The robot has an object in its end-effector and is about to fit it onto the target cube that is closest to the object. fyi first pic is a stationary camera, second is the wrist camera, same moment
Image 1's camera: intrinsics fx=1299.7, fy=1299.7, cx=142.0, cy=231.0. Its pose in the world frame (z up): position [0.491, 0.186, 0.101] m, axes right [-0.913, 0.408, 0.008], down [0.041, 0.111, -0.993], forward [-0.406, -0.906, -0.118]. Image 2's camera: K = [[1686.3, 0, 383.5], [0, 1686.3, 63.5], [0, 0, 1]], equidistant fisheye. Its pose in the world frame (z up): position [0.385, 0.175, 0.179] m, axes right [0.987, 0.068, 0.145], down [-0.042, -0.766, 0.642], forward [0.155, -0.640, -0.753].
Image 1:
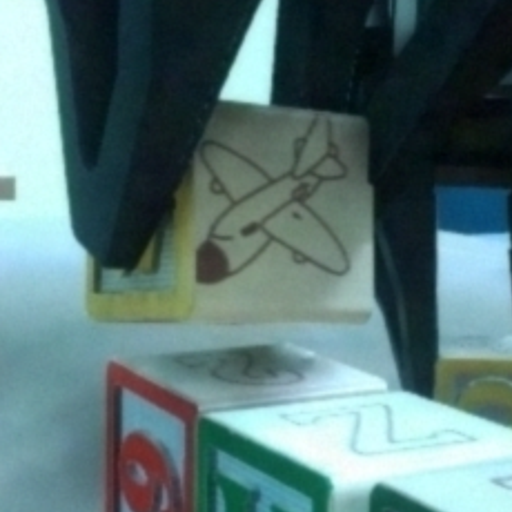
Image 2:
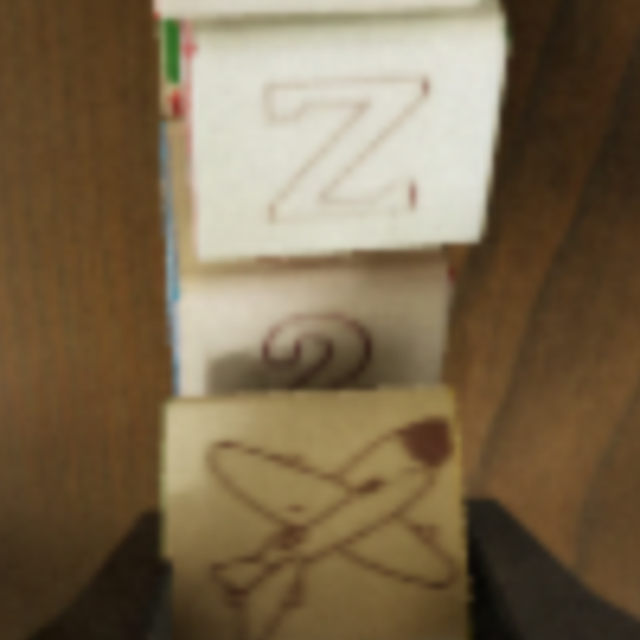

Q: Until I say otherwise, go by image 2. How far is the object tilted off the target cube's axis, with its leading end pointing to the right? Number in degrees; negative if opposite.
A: 6

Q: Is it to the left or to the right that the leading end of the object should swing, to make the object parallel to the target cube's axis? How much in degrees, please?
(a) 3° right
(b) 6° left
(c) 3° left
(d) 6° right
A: b

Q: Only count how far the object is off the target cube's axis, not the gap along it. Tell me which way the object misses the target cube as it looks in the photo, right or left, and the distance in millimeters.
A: Left, 1 millimeter

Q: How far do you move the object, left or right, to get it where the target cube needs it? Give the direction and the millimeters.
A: 1 mm right

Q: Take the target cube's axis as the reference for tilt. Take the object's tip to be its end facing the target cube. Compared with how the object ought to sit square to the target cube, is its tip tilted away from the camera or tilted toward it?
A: Toward it

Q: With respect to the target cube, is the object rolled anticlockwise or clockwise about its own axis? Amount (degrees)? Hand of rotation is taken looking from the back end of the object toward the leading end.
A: anticlockwise, 5°

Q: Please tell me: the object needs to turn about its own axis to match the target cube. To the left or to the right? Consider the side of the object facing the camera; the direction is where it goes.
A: right

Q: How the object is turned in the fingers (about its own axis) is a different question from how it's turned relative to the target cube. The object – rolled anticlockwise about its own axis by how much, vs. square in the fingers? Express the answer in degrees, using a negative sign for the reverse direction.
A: 1

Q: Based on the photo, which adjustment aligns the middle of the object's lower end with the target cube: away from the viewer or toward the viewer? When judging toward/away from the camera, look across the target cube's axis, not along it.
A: toward

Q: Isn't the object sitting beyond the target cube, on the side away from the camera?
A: Yes

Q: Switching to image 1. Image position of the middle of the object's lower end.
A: (224, 323)

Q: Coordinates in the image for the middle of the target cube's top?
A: (243, 367)

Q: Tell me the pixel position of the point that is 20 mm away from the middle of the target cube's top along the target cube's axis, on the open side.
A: (246, 226)

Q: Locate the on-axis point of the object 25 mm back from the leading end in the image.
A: (226, 152)

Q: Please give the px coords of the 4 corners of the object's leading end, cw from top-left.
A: (84, 321), (189, 320), (373, 325), (253, 325)

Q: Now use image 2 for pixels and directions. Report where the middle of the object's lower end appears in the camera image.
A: (314, 447)

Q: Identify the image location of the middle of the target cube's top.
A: (312, 377)

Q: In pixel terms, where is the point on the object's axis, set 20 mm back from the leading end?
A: (319, 612)

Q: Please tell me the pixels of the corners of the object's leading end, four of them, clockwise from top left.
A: (165, 388), (453, 378), (446, 497), (193, 506)

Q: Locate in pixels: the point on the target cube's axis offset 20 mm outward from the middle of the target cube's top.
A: (335, 524)

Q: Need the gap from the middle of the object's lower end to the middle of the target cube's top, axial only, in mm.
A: 5 mm

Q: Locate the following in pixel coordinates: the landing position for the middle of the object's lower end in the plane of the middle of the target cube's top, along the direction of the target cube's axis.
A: (309, 412)

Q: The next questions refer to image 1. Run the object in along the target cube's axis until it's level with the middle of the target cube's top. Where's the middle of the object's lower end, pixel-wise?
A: (224, 358)
